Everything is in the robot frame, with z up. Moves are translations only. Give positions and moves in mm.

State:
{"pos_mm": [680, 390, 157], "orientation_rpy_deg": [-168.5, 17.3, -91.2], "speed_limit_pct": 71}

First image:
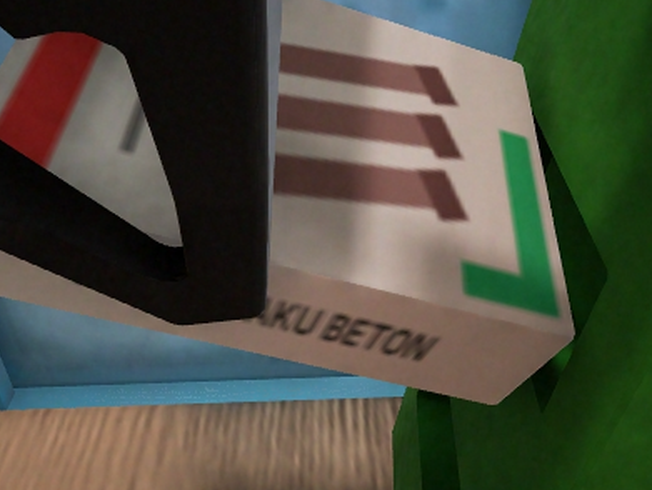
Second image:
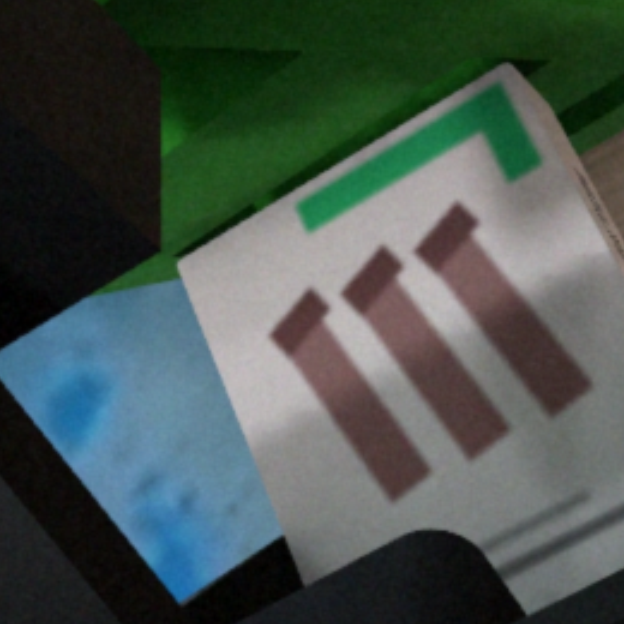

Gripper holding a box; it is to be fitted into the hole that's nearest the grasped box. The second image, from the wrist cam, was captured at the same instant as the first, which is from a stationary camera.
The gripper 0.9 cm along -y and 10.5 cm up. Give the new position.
[680, 381, 262]
